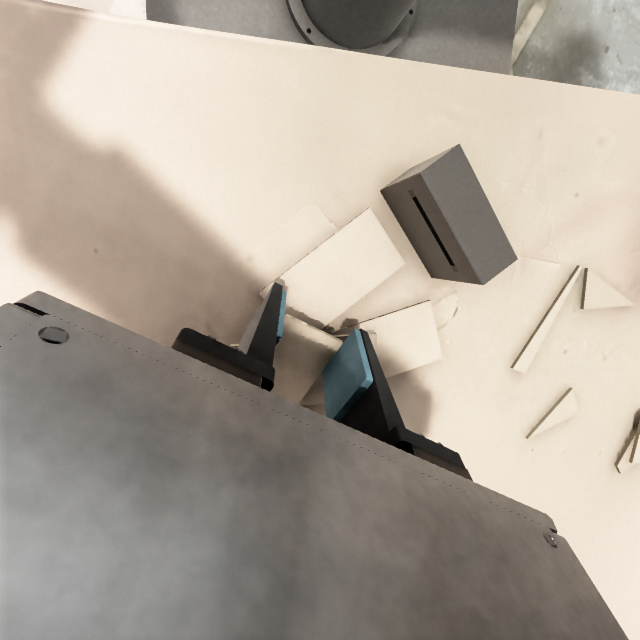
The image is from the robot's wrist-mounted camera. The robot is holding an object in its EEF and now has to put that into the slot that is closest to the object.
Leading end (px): (311, 326)
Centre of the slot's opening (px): (433, 232)
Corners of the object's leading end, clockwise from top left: (277, 309), (342, 340), (343, 342), (278, 311)
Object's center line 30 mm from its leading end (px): (279, 374)
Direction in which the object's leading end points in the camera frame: [0.54, -0.78, -0.31]
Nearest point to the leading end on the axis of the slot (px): (310, 324)
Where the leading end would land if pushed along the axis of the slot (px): (432, 236)
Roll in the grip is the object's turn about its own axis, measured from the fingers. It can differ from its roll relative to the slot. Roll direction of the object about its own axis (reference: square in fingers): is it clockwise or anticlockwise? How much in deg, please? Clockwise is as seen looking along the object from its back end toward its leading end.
Clockwise, 7°
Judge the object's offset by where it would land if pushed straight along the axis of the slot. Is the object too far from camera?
Yes
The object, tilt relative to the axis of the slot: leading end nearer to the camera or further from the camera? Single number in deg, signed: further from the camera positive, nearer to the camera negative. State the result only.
-22
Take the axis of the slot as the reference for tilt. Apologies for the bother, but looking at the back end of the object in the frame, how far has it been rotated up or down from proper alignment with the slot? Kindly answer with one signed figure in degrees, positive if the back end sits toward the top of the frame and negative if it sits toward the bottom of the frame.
-18°
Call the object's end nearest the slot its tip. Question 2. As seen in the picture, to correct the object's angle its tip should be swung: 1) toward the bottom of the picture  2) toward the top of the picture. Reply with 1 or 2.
1
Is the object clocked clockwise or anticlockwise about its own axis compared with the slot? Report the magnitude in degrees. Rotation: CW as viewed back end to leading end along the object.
Clockwise, 12°
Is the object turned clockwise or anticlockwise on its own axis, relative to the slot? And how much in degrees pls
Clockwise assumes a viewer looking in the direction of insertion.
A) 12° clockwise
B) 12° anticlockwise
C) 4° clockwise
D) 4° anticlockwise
A
